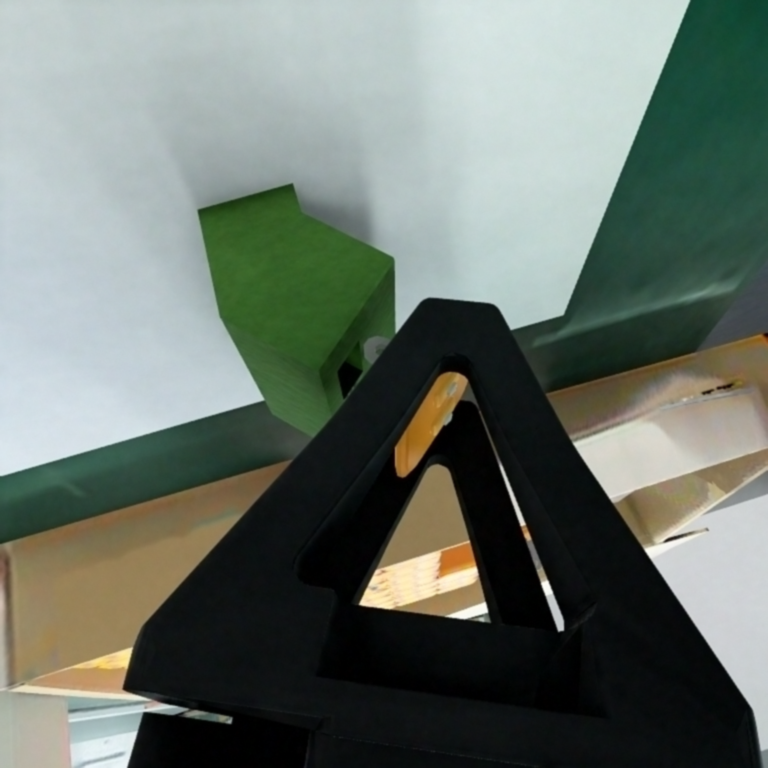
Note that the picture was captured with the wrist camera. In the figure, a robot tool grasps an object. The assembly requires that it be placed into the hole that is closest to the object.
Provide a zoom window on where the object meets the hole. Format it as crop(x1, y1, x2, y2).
crop(280, 220, 500, 440)
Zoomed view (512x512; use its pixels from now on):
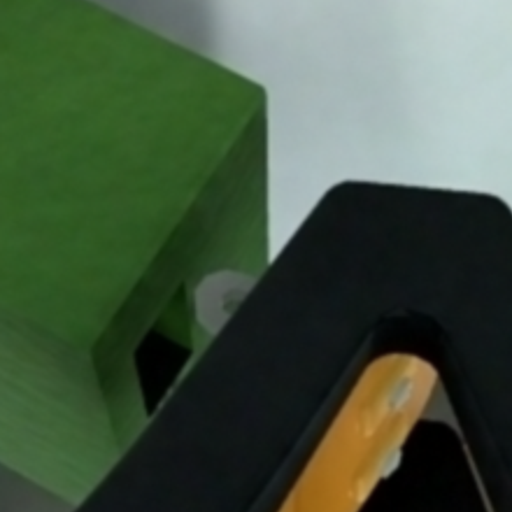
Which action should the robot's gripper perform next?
Tilt the object's rear end 5 degrees away from the viewer, pivoting on its leading end. Twist it 8 degrees anticlockwise, as seen from its rear end. Move the object 4 mm toward the bottom of the picture and 10 mm away from the viewer. Then push it straight in.
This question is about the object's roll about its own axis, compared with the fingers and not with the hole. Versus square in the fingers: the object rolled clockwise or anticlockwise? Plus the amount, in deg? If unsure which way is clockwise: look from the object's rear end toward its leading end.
anticlockwise, 1 degree
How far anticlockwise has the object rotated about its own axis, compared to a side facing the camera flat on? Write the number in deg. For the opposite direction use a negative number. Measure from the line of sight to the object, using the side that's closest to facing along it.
-28
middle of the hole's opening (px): x=165, y=352
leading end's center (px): x=203, y=327
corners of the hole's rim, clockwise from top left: x=183, y=278, x=193, y=352, x=148, y=420, x=133, y=353
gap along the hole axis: 5 mm
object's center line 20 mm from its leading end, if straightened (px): x=393, y=429
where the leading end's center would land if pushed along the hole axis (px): x=159, y=303
